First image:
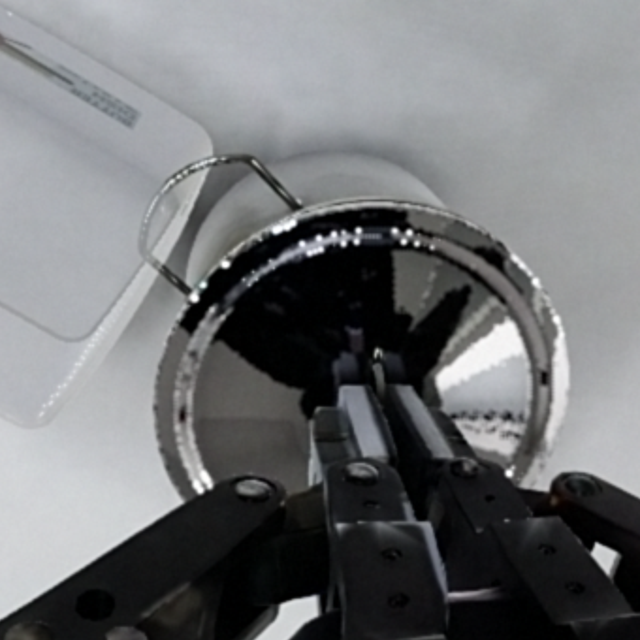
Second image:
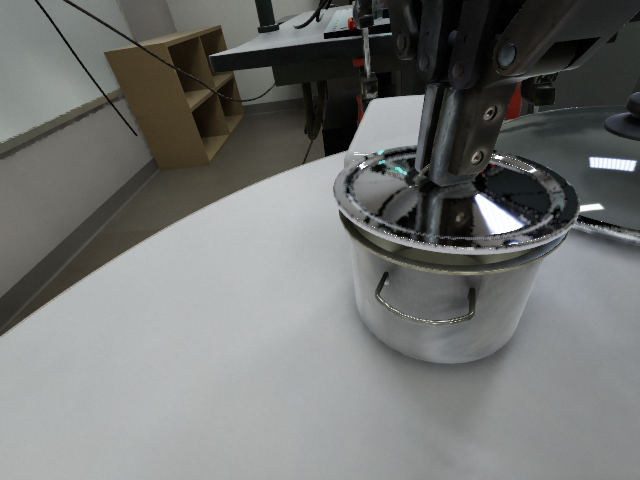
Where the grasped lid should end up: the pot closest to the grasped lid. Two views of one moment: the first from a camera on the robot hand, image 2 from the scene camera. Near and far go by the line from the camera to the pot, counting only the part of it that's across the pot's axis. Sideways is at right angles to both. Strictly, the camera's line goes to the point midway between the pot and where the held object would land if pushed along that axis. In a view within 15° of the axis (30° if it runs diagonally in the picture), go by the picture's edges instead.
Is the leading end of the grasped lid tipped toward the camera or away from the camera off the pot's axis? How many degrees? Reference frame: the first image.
away, 4 degrees

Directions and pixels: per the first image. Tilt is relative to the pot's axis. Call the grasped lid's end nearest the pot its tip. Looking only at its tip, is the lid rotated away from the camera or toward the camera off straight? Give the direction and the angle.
Away from the camera, 4°

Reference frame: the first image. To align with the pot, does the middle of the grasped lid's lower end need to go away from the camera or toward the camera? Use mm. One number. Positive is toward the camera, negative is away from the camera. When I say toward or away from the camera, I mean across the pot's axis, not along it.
0.6

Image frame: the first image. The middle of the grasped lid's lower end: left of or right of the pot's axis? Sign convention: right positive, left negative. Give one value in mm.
-0.3
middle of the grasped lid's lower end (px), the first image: (367, 412)
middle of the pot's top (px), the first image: (363, 396)
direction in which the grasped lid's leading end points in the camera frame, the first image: [0.04, -0.42, 0.91]
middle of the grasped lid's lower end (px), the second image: (443, 187)
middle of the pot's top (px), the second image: (443, 198)
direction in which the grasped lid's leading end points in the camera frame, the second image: [0.08, 0.81, 0.58]
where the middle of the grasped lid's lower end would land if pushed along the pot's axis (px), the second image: (441, 198)
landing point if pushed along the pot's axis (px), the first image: (363, 399)

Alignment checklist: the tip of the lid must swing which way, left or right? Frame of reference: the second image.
right

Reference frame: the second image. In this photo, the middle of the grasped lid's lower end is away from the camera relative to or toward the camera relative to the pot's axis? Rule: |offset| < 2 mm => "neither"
neither
